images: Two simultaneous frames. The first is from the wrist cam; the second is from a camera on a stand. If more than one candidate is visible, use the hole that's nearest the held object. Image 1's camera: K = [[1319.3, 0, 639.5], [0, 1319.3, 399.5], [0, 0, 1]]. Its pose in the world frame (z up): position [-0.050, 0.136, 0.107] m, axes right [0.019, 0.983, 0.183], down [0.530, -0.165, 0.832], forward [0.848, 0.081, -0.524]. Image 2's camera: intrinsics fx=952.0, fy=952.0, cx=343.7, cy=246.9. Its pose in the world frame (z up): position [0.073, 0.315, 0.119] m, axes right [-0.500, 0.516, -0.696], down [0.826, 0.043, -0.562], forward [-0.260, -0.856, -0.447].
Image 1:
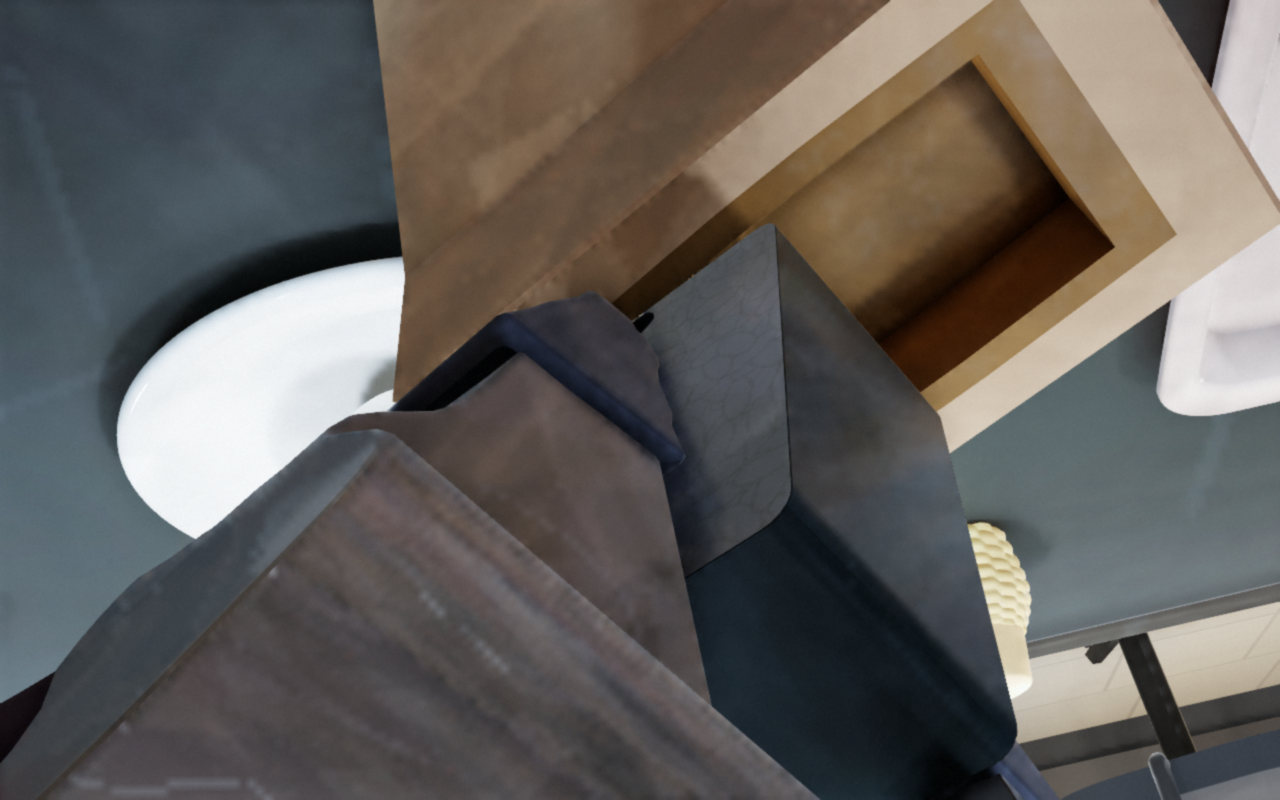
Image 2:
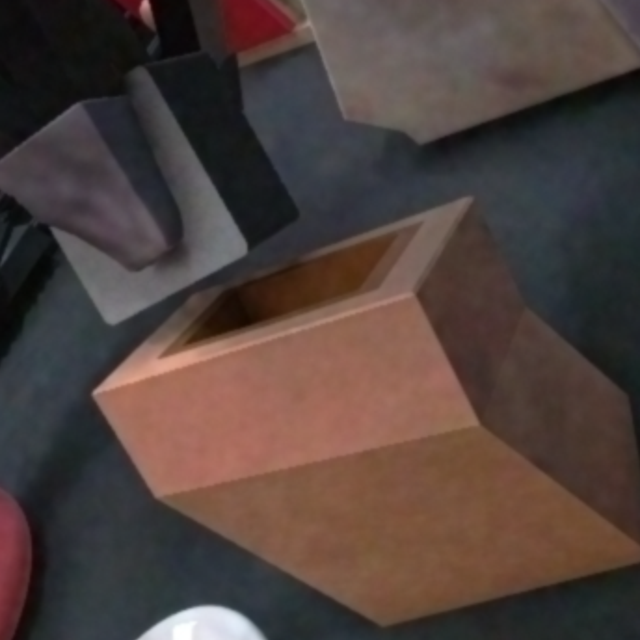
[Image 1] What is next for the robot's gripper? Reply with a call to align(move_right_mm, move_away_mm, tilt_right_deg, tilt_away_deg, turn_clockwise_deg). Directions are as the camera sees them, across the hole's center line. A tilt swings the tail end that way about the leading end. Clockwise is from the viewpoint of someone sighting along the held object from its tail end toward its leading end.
align(18.2, -2.2, 9, 4, 1)
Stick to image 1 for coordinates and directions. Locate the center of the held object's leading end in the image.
(675,439)
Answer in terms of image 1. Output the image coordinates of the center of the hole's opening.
(858,299)
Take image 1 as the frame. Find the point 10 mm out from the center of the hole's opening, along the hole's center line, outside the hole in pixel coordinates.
(889,359)
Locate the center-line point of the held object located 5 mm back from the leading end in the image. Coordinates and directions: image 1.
(672,474)
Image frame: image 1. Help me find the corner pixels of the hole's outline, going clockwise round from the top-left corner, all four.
(598,347), (974,49), (1118,250), (762,505)
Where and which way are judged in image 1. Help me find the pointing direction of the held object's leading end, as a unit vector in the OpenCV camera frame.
[0.06, -0.52, 0.85]
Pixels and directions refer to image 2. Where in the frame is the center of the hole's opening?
(290,290)
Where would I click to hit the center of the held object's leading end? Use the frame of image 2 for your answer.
(206,272)
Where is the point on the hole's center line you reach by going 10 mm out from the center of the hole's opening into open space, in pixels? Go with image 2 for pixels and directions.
(264,241)
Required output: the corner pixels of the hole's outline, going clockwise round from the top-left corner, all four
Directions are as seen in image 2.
(236,289), (400,232), (358,290), (179,348)
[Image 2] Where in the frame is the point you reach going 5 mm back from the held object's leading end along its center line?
(193,250)
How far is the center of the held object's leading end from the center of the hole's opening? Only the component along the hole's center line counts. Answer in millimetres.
7 mm
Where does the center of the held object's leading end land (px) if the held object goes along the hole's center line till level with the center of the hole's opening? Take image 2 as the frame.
(224,305)
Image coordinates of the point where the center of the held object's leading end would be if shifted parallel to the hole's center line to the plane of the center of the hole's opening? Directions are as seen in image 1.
(664,392)
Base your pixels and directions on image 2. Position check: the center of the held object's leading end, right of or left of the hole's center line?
left
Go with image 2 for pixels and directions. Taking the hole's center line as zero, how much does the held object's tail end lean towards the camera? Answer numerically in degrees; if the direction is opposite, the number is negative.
-9
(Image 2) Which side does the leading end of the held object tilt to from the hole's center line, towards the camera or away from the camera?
towards
